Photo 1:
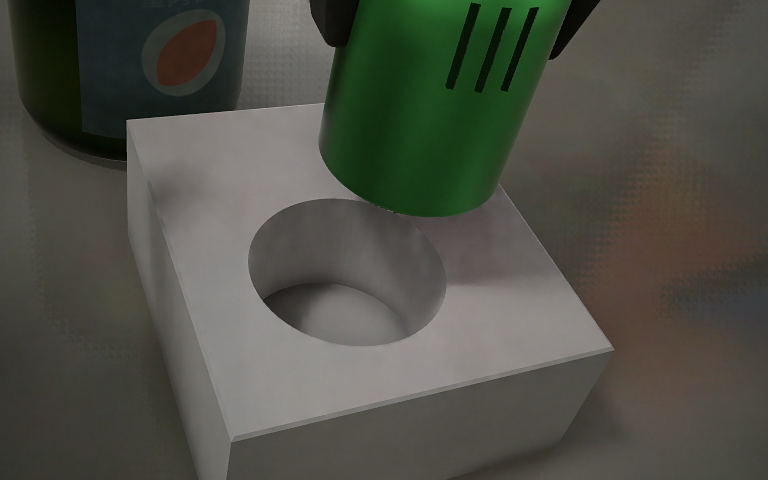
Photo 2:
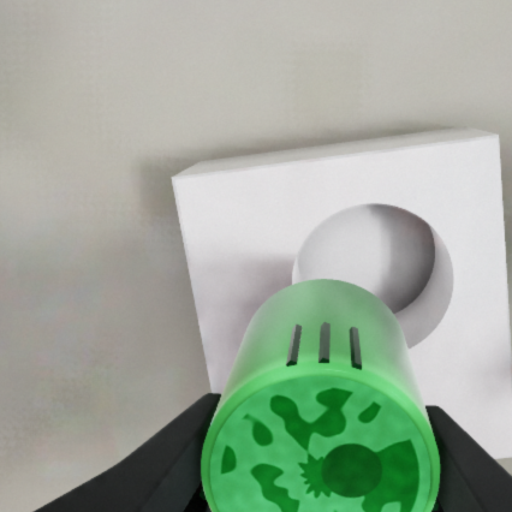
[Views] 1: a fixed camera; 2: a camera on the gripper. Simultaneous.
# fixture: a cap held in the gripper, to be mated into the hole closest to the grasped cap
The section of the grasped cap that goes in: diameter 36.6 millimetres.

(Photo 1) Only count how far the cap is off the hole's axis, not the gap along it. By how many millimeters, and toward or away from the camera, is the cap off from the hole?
15.2 mm away from the camera.

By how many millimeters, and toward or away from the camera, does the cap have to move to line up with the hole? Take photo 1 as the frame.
15.2 mm toward the camera.

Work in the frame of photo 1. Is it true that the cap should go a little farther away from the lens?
No

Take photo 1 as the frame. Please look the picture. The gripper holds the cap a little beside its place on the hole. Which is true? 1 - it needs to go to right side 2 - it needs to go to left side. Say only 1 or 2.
2

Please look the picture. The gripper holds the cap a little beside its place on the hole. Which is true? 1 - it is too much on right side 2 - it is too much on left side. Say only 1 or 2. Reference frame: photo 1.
1

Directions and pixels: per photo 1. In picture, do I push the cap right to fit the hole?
No
